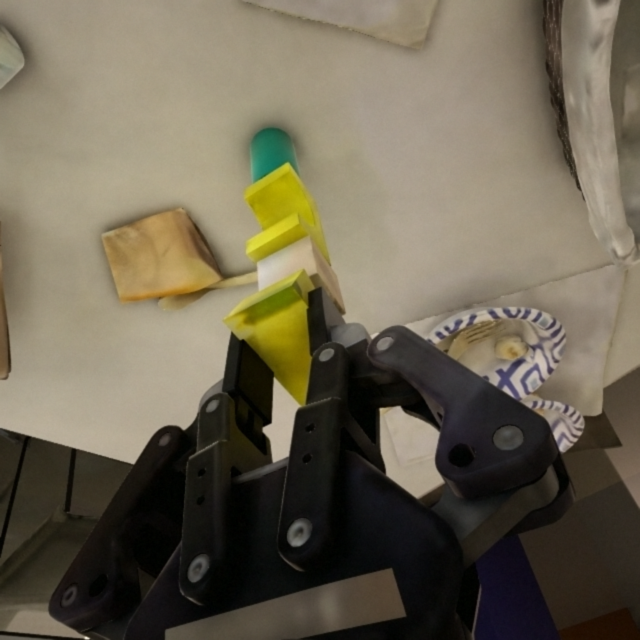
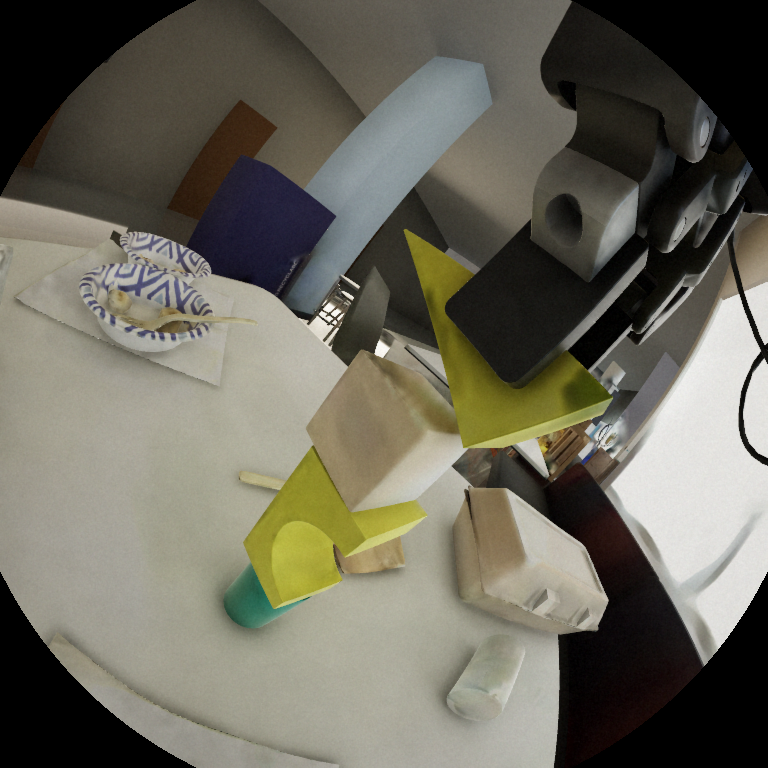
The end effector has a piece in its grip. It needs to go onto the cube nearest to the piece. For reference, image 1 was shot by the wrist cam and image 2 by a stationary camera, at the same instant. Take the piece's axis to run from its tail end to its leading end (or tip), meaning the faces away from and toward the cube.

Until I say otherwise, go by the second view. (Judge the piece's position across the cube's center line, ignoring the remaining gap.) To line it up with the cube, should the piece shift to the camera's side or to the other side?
the camera's side
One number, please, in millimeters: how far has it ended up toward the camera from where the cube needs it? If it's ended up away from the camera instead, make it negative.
-5.8 mm
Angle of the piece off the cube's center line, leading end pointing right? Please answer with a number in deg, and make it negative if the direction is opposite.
-25
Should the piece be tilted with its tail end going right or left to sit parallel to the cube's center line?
left
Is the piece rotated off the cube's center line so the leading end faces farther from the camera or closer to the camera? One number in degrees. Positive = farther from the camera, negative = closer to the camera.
16
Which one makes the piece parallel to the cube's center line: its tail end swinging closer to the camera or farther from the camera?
farther
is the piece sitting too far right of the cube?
no
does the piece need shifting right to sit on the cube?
yes
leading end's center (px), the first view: (308, 346)
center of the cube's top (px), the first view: (304, 308)
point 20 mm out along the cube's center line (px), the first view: (309, 340)
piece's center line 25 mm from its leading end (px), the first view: (299, 370)
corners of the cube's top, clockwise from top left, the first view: (257, 302), (317, 271), (347, 314), (292, 340)
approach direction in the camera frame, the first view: [-0.13, -0.68, 0.72]
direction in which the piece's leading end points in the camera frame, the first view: [0.12, -0.30, 0.95]
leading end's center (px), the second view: (456, 335)
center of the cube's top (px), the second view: (424, 394)
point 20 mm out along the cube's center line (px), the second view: (475, 333)
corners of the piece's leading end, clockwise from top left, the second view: (403, 229), (450, 276), (502, 447), (462, 448)
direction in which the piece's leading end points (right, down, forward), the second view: [-0.77, 0.34, 0.54]
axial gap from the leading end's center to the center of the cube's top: 16.6 mm
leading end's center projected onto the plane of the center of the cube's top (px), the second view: (417, 382)
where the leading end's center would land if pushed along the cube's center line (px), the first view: (304, 319)
